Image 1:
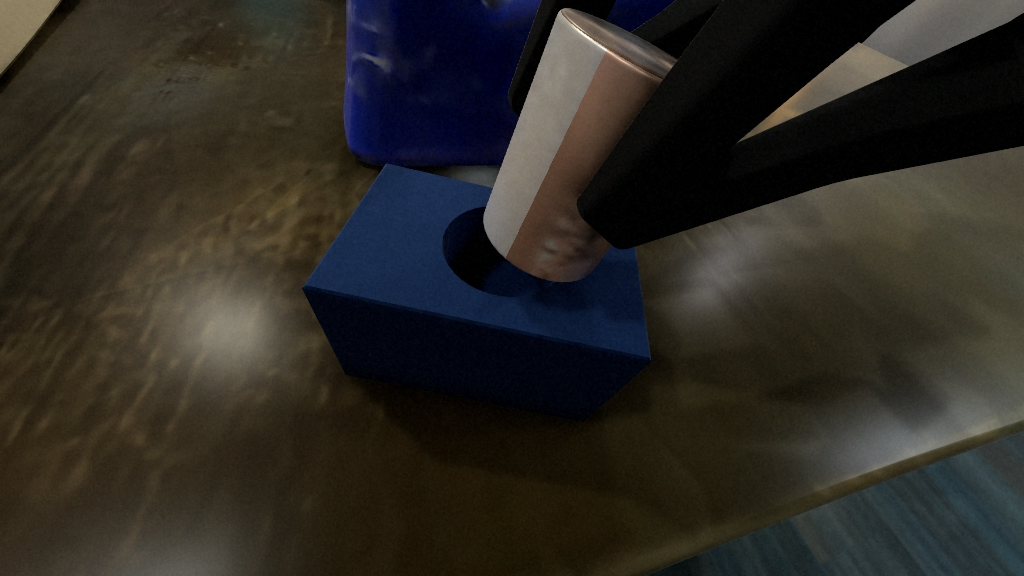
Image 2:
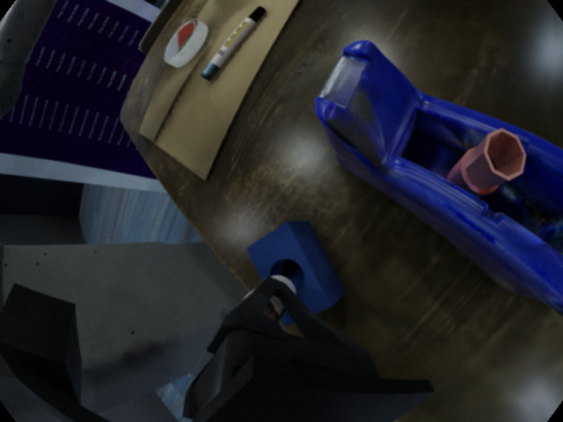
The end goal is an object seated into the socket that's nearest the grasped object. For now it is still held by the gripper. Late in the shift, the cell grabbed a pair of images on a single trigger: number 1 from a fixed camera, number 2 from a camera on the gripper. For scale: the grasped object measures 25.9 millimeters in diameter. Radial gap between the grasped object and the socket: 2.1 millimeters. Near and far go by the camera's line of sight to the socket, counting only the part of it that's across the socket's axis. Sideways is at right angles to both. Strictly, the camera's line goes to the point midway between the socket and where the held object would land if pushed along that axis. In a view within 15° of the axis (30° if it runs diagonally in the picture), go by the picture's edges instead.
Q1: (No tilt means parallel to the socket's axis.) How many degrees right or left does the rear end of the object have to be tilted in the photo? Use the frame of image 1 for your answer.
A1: 9° left.
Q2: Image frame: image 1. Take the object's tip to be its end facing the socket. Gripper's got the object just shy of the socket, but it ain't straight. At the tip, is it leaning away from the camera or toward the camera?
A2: Toward
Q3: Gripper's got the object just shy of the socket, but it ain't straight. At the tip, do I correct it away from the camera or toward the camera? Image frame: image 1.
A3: Away
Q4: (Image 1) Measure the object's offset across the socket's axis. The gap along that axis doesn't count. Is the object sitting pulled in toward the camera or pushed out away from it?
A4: Pulled in toward the camera, 4.2 mm.
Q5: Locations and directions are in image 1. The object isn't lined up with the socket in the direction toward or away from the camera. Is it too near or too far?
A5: Too near
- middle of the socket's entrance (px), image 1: (505, 246)
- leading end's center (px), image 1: (540, 236)
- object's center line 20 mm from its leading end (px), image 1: (587, 151)
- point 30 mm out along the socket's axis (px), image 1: (532, 126)
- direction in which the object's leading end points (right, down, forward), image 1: [-0.35, 0.63, 0.70]
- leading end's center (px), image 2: (279, 291)
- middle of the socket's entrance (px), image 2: (286, 277)
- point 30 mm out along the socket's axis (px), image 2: (264, 287)
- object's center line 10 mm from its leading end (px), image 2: (274, 296)
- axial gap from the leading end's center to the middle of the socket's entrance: 9.7 mm
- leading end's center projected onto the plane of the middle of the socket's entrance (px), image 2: (285, 288)
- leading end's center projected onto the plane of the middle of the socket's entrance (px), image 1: (530, 266)
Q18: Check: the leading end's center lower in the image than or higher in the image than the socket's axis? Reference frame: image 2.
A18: lower
